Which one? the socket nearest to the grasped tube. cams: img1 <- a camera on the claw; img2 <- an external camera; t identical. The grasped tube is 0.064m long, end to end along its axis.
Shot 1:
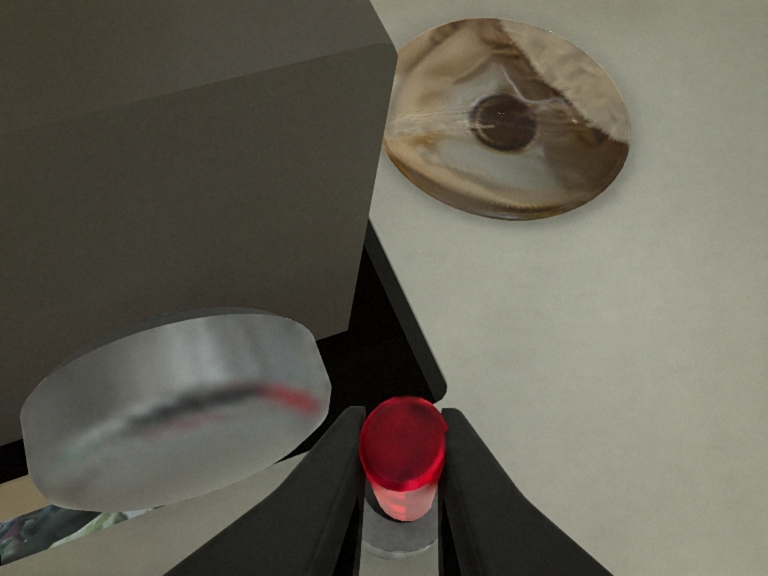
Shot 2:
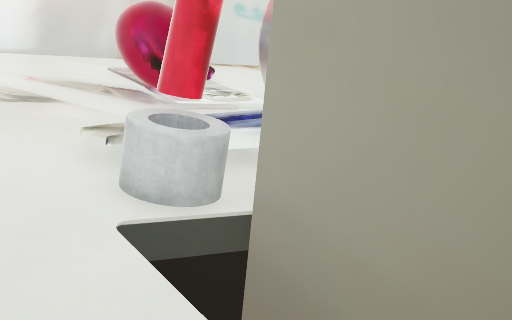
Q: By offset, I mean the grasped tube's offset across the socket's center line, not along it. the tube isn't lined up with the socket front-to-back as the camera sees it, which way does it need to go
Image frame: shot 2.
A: forward, toward the camera
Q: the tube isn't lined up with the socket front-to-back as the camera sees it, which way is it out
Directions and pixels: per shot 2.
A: back, away from the camera
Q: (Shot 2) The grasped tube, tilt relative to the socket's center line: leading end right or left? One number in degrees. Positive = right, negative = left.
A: -7
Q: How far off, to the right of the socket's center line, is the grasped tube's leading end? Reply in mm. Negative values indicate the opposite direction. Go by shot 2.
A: -1.0
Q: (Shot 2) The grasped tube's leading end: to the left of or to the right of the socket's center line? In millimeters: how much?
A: left, 1.0 mm
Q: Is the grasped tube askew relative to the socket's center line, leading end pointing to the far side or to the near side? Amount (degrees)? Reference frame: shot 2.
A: near side, 4 degrees
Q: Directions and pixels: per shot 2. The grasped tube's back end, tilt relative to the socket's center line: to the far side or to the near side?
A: far side
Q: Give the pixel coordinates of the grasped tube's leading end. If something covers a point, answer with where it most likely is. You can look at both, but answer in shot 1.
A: (405, 493)
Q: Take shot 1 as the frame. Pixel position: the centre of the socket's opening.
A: (399, 485)
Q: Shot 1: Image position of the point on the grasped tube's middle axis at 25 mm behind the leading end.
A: (399, 477)
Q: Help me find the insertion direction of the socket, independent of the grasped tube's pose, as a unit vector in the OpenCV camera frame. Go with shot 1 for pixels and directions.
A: [-0.06, 0.46, 0.89]
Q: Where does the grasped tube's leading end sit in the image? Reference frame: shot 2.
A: (178, 95)
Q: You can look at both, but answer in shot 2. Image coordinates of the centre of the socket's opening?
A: (179, 121)
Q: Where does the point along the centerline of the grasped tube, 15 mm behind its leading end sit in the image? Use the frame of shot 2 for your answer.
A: (191, 46)
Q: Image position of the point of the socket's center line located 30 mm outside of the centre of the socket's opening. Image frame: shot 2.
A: (192, 18)
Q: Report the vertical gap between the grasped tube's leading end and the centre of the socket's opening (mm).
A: 6.9 mm
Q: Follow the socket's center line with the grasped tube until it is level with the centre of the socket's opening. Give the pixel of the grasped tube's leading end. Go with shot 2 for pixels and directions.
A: (175, 118)
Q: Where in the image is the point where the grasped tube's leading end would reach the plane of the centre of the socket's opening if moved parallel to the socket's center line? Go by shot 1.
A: (402, 498)
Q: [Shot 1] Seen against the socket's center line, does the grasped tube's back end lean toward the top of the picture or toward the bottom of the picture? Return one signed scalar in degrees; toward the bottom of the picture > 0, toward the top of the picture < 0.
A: 3
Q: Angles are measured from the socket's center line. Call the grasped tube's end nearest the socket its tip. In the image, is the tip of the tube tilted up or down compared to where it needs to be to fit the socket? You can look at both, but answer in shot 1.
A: up
